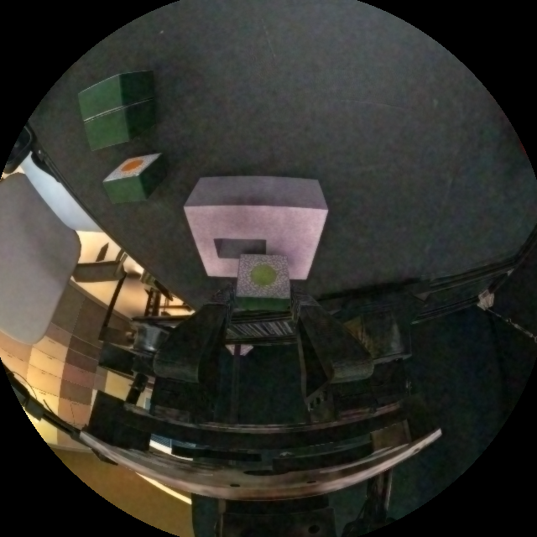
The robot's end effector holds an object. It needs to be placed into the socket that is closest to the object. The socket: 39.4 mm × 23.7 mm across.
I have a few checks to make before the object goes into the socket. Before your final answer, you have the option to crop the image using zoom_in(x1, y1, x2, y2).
zoom_in(180, 210, 340, 370)
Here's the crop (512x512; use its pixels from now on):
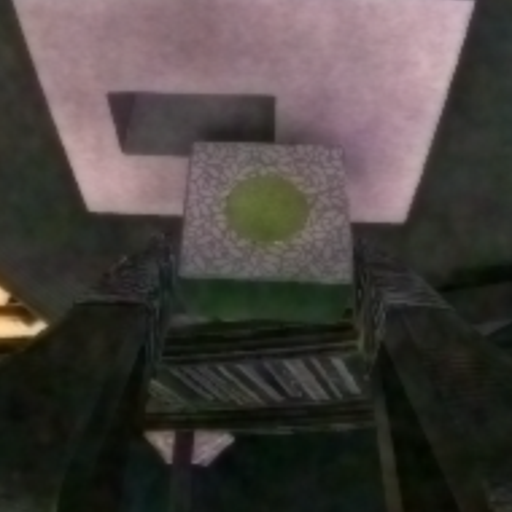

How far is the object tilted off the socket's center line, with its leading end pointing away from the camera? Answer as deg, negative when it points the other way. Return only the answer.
0

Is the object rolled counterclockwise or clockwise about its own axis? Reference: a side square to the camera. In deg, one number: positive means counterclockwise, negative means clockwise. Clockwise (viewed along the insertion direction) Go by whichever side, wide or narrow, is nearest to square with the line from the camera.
-1

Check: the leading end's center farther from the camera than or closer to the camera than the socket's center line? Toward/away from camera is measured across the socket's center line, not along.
farther

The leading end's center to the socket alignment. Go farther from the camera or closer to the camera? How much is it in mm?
11 mm closer

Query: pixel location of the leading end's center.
[266, 167]

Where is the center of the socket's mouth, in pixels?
[193, 126]

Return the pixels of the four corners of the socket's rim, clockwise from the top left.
[105, 91], [276, 94], [274, 159], [122, 155]

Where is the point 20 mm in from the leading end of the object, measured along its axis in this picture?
[264, 234]

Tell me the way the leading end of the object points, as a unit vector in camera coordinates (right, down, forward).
[0.01, -0.81, 0.58]

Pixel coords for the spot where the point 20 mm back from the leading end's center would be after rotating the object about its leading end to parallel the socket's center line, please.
[263, 234]

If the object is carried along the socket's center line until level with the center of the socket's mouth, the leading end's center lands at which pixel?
[266, 163]
